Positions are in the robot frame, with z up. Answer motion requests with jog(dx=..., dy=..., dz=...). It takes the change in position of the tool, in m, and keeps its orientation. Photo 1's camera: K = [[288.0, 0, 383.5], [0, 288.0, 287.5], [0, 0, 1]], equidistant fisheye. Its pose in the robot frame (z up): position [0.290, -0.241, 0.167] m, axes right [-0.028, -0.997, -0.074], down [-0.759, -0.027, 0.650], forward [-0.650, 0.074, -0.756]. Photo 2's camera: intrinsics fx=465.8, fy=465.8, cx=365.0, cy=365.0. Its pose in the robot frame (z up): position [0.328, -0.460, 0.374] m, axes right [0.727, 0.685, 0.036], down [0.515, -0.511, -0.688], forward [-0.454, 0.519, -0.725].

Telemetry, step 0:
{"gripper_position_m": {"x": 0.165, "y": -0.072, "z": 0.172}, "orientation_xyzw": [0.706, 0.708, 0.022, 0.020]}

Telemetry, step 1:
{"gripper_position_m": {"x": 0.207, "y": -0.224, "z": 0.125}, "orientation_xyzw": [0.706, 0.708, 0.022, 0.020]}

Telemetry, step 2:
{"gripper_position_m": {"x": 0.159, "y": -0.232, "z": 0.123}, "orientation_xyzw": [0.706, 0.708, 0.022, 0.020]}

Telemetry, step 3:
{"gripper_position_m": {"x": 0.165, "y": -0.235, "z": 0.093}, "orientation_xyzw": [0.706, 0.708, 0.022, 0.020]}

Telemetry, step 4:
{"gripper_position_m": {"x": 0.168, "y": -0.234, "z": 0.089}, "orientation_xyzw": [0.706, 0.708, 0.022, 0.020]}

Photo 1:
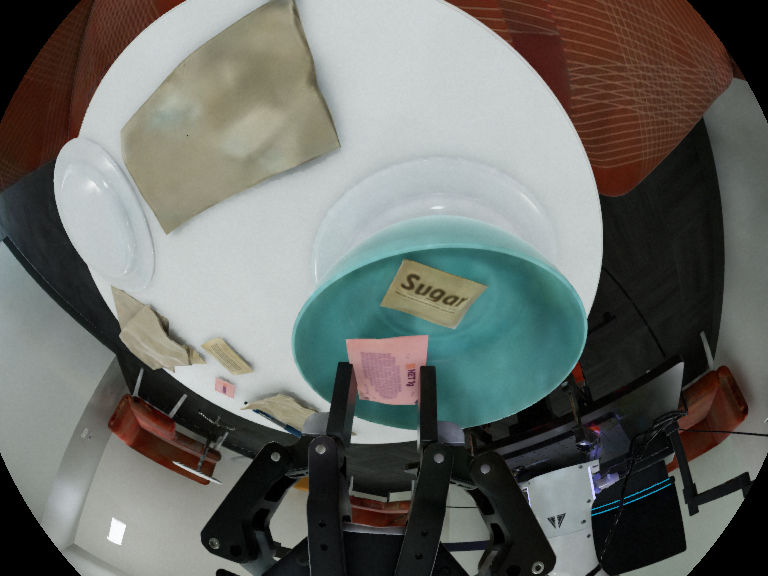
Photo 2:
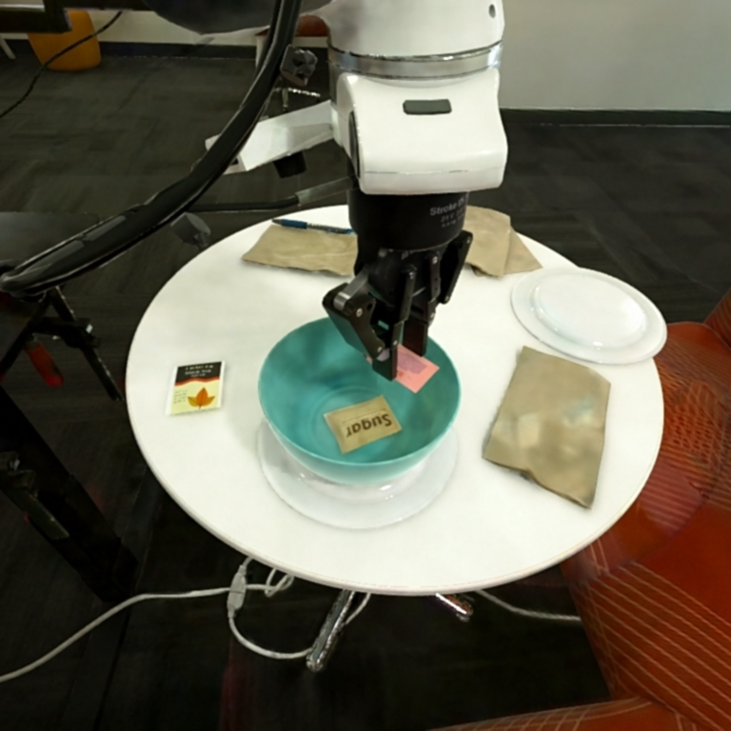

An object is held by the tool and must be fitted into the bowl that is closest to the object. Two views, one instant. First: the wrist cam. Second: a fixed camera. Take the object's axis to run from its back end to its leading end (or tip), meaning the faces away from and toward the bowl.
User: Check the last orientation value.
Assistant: [0.706, 0.708, 0.022, 0.020]
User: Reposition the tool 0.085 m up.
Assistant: jog(dx=0.000, dy=0.000, dz=0.085)
